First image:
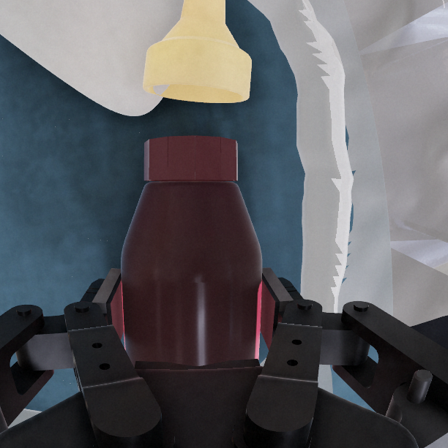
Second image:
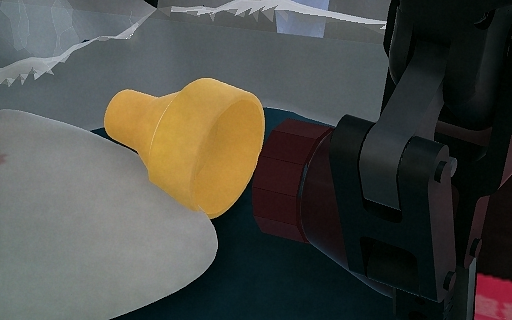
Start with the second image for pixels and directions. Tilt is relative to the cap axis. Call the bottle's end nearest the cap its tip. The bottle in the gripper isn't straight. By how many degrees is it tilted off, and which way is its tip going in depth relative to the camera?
2°, tip away from the camera
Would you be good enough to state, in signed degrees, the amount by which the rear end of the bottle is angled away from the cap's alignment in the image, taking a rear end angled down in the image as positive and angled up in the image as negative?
-8°
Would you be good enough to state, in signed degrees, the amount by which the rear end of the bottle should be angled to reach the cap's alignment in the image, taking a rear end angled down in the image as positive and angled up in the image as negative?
+8°
